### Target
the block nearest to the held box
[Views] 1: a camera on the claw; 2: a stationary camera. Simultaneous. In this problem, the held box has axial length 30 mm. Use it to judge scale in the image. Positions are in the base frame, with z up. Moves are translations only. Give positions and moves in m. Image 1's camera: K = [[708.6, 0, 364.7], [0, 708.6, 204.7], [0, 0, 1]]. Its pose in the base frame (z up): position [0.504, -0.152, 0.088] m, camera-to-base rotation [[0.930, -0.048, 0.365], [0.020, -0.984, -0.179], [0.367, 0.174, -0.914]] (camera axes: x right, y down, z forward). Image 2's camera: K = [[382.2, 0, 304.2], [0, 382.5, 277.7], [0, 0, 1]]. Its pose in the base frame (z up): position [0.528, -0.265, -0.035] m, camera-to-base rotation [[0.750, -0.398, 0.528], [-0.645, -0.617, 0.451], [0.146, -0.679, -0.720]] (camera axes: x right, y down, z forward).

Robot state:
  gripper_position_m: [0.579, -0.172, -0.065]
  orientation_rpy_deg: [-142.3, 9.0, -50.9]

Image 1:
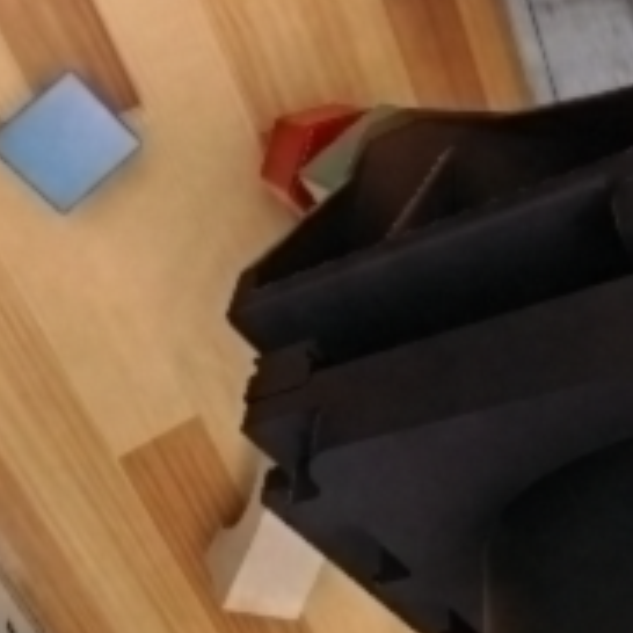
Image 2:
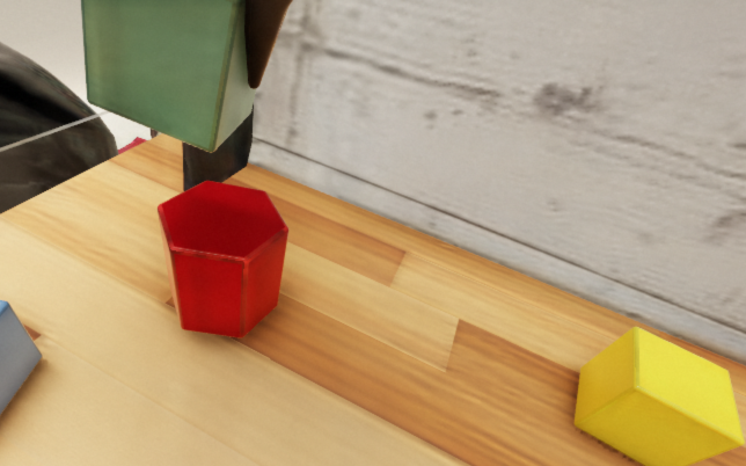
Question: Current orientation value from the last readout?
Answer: [-142.3, 9.0, -50.9]
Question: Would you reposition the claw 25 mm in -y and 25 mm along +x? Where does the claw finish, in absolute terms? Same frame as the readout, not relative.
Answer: [0.604, -0.197, -0.065]
